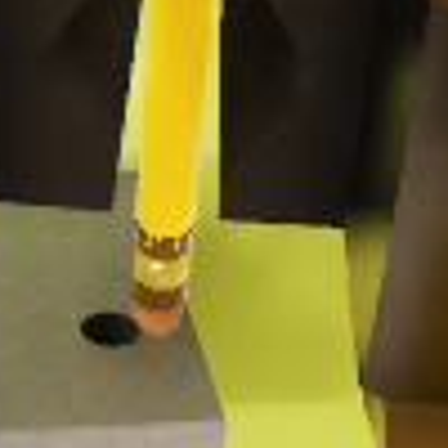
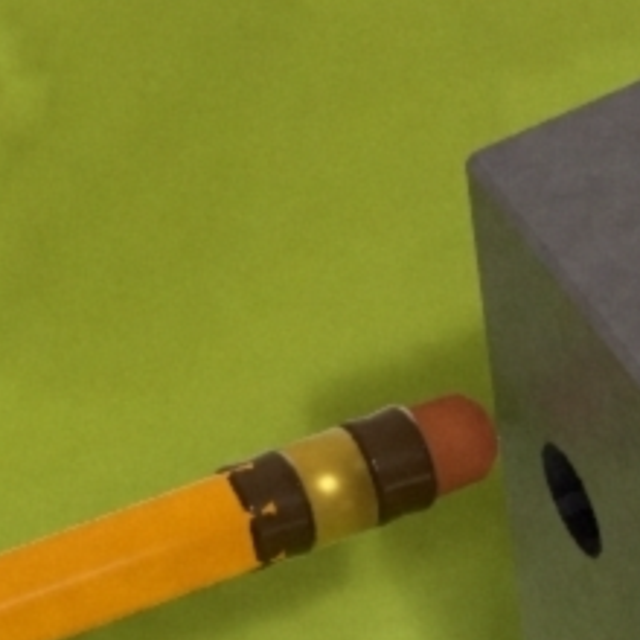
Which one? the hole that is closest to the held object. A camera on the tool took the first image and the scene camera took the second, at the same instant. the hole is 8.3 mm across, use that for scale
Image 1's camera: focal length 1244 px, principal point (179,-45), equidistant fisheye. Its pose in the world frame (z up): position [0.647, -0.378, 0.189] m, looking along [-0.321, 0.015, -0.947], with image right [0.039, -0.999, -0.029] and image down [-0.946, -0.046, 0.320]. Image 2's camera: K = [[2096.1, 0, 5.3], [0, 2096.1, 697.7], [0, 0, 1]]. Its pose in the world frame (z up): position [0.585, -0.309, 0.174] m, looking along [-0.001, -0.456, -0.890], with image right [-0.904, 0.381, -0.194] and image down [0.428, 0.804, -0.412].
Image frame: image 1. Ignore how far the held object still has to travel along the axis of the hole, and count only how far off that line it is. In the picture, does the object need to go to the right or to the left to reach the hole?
It needs to go to the left.

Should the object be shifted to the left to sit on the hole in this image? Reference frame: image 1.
Yes
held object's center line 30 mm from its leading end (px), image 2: (64,584)
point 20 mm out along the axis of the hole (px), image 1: (118,204)
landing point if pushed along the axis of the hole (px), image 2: (528,411)
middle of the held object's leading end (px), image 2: (486,429)
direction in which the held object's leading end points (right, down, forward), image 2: [0.93, -0.35, 0.10]
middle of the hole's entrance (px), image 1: (110,329)
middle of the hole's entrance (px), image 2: (571,500)
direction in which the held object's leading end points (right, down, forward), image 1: [-0.06, 0.90, 0.44]
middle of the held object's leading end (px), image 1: (157,324)
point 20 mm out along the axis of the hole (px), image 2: (290,621)

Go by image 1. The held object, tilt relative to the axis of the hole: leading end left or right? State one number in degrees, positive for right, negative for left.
+1

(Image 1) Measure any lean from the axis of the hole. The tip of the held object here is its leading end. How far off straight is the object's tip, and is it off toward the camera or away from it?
7°, away from the camera

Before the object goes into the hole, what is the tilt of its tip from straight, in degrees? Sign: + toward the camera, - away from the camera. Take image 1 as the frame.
-7°
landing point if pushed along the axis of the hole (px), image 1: (155,341)
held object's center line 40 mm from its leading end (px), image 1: (176,71)

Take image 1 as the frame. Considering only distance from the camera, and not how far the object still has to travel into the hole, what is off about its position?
It is too close to the camera

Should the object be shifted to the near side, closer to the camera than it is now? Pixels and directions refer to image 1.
No

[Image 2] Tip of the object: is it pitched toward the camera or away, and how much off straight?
Away, 7°

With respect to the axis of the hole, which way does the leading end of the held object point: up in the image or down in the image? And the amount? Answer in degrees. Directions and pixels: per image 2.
down, 3 deg

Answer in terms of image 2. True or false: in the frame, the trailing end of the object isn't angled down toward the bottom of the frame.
True
